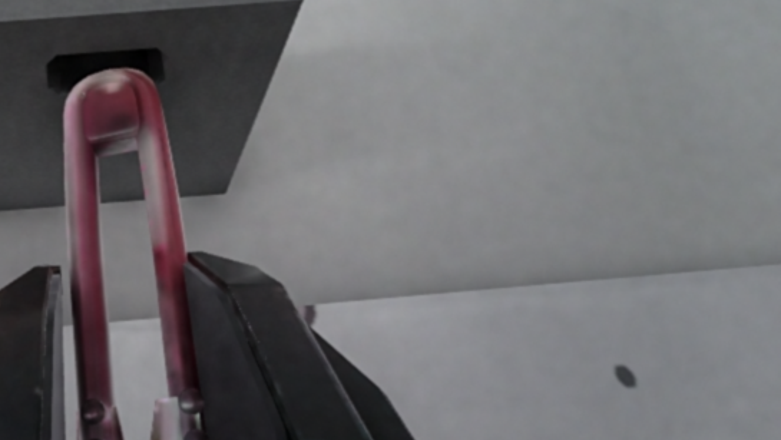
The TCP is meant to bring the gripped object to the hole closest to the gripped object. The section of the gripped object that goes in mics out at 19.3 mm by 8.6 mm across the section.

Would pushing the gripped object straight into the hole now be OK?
No. Twist the gripped object 13° clockwise, as seen from its back end. Then slide it straight in.
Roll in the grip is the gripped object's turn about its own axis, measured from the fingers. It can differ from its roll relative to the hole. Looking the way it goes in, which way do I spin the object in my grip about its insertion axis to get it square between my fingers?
Clockwise
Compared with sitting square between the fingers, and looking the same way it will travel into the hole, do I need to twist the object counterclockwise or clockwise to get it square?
clockwise
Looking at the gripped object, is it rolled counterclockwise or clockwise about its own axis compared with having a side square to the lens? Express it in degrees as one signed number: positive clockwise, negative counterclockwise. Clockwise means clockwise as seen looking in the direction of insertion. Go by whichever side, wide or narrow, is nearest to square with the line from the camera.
-10
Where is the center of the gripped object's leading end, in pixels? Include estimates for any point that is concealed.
(110, 76)
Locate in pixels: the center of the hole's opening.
(106, 72)
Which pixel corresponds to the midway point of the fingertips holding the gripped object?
(124, 269)
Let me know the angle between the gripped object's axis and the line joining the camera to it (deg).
53
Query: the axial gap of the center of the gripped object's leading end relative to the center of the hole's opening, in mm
1
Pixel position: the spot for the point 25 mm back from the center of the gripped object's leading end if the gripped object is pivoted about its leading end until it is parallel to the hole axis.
(122, 188)
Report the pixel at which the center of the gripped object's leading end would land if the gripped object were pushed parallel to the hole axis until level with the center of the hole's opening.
(109, 72)
